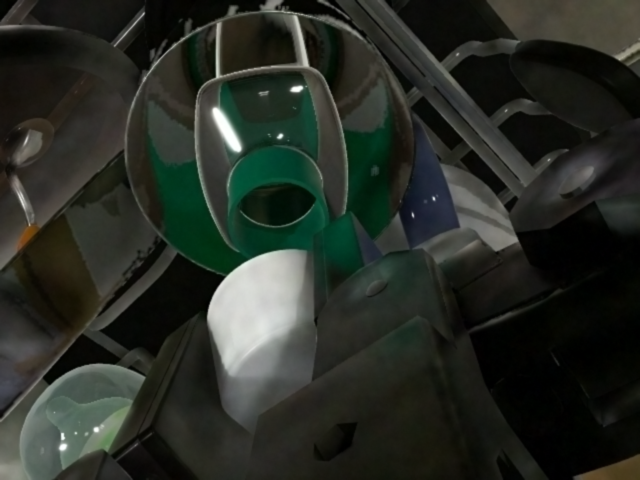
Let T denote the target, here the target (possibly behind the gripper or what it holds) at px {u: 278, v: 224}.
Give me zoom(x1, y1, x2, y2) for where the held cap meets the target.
zoom(60, 80, 450, 470)
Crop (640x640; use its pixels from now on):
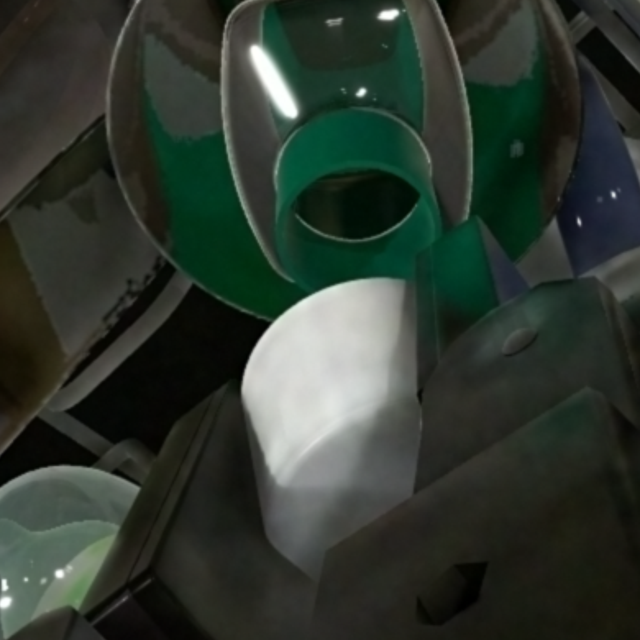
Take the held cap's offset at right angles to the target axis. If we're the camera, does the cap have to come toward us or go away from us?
away from us
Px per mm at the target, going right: 8.3
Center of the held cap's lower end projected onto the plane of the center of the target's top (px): (353, 214)
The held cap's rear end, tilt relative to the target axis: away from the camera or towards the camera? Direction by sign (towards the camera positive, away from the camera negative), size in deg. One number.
-1
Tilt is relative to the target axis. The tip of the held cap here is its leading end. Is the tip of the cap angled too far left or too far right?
Too far left
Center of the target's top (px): (359, 236)
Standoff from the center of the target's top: 35 mm
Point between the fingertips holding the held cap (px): (393, 417)
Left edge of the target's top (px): (275, 243)
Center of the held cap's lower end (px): (366, 383)
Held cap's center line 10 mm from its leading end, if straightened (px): (371, 451)
